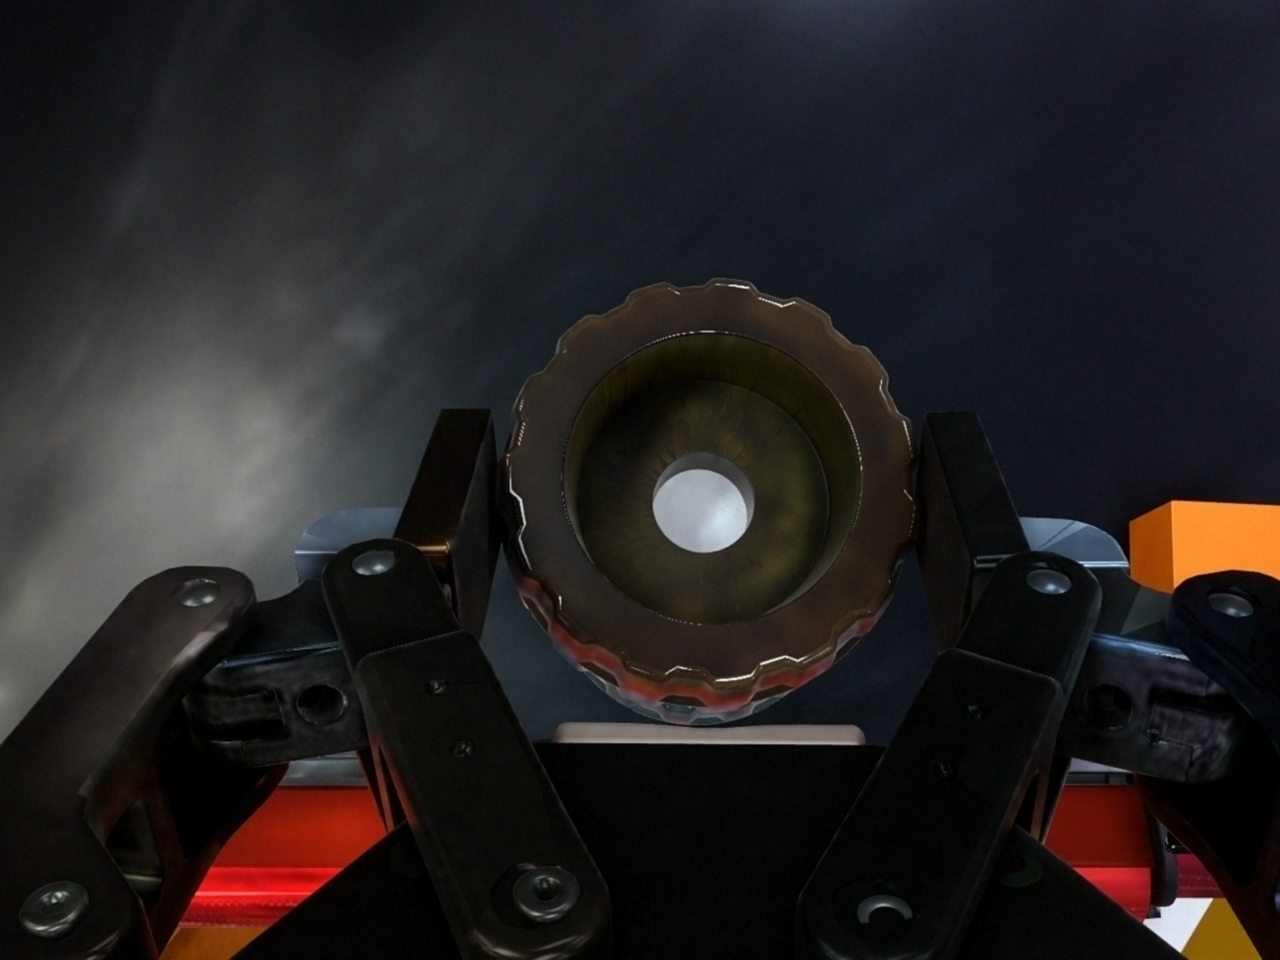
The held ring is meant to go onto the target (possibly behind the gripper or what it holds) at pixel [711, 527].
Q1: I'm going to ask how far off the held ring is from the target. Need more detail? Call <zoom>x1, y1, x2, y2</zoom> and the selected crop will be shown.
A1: <zoom>230, 240, 900, 910</zoom>
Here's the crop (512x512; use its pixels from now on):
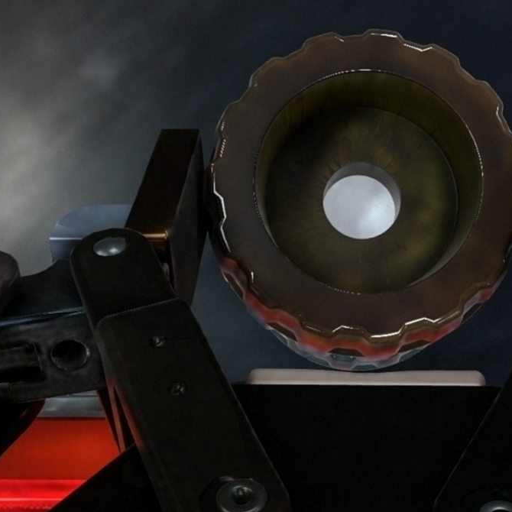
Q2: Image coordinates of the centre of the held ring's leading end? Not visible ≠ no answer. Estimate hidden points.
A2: (358, 211)
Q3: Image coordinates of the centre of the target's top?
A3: (368, 220)
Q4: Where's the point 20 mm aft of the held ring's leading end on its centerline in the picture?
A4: (364, 192)
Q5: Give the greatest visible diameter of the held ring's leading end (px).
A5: 295
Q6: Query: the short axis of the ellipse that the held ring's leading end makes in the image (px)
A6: 288
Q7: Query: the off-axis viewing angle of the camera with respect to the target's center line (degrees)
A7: 10
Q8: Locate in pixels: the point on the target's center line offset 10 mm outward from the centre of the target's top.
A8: (371, 212)
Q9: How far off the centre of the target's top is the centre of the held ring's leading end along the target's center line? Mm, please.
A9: Hard to tell from nearly end-on: roughly 0 to 15 mm. A look from the side would help.
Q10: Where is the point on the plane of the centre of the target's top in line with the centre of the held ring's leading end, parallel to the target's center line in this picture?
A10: (356, 216)
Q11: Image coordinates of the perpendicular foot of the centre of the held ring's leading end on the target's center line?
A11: (370, 215)
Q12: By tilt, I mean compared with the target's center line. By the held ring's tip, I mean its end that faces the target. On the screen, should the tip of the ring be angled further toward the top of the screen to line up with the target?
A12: Yes
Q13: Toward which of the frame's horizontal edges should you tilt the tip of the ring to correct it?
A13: Toward the top edge
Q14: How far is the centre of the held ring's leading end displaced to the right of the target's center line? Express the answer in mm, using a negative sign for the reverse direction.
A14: -2.5
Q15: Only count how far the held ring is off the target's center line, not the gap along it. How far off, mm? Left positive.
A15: 2.5 mm
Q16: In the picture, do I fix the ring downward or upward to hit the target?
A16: Fix it downward in the picture.
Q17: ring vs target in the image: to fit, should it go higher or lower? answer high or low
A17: low
